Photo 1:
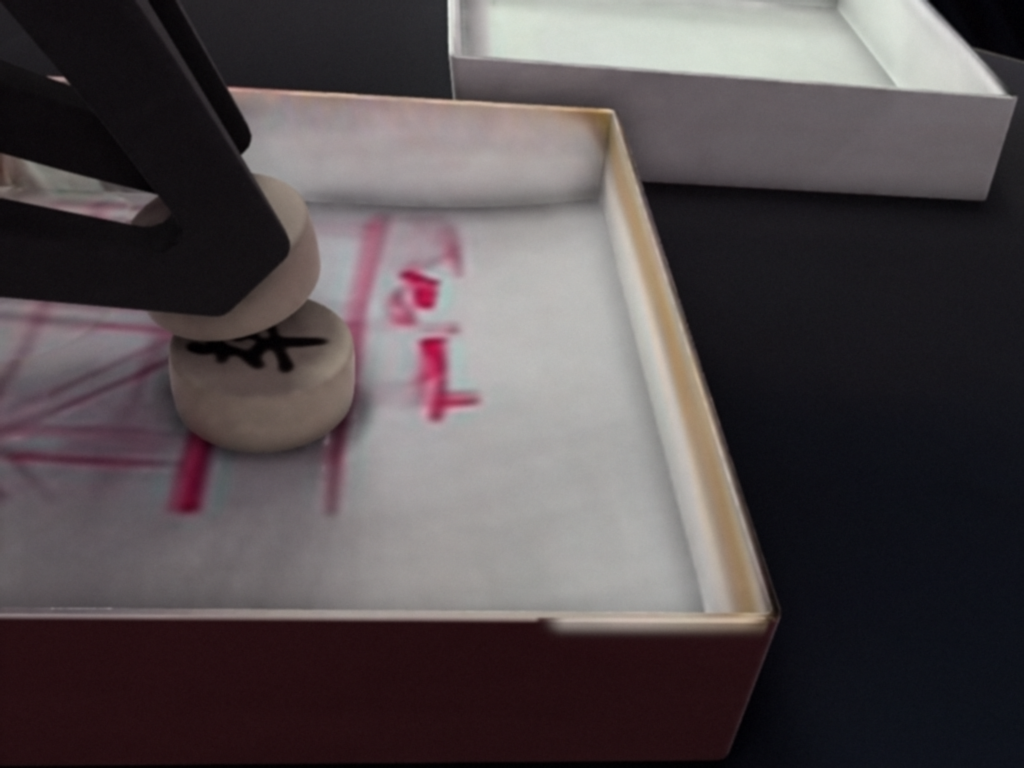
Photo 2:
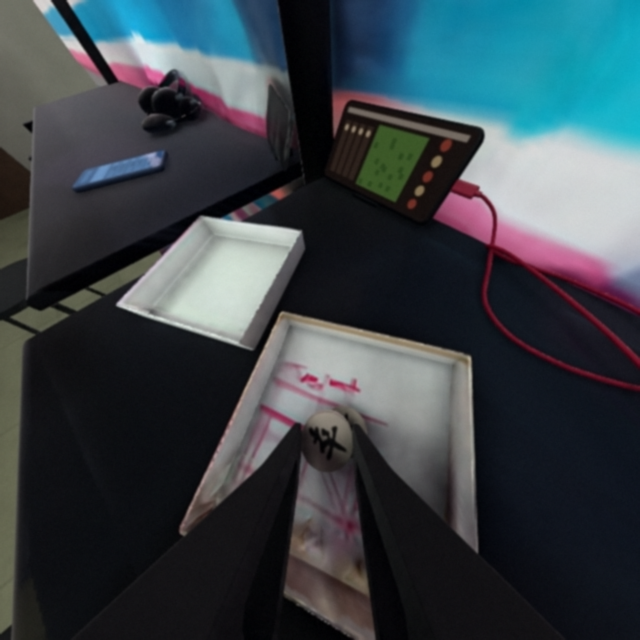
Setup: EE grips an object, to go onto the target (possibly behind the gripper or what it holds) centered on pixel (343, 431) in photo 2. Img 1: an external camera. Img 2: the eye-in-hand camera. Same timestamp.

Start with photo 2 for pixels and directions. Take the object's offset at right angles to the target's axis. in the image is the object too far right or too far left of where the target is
too far left
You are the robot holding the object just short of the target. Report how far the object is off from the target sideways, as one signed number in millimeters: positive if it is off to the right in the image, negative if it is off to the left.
-8.8 mm
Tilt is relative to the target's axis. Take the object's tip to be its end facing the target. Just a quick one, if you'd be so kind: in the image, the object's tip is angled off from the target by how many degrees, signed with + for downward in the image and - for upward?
-11.5°
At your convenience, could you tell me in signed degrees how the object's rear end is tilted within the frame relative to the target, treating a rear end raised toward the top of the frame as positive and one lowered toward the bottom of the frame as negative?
-11.5°
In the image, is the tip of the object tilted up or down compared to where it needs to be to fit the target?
up
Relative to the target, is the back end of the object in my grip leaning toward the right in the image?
Yes
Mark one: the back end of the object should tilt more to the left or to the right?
left
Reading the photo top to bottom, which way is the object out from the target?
Toward the bottom
